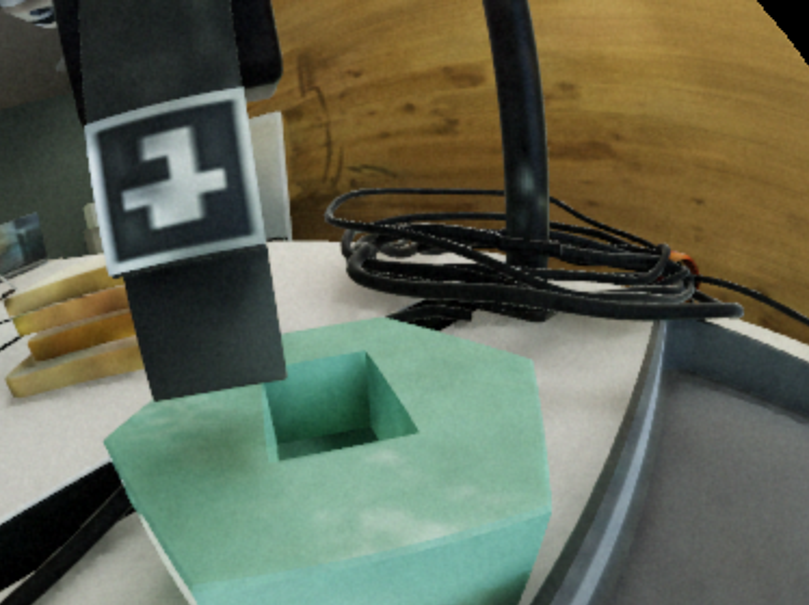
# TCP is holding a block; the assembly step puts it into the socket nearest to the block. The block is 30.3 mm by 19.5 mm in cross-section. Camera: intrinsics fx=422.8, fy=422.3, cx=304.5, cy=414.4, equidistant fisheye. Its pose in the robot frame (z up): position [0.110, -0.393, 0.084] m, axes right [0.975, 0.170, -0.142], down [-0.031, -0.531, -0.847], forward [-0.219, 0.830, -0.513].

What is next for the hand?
Tilt the block's tail end 6° towards the camera, pivoting on its lower end. Shift the block 16.6 mm right and 7.1 mm away from the camera. Then push it straight in.
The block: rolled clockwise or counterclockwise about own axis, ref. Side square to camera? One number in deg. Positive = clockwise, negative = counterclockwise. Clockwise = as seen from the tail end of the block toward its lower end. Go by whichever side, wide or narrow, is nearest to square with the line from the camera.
8
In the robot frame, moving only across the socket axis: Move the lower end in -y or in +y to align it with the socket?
+y
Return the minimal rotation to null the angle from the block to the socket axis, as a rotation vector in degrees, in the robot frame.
[6, 1, 0]
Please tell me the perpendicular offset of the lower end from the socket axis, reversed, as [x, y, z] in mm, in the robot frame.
[13.6, 11.9, 0.0]
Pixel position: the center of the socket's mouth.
(326,395)
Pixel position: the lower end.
(224,370)
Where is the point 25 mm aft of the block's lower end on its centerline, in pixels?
(195,214)
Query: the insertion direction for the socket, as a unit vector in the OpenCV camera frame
[0.14, 0.85, 0.51]
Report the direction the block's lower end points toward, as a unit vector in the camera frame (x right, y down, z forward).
[0.13, 0.90, 0.41]
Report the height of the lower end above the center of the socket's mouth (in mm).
12.1
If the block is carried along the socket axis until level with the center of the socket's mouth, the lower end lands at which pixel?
(240,432)
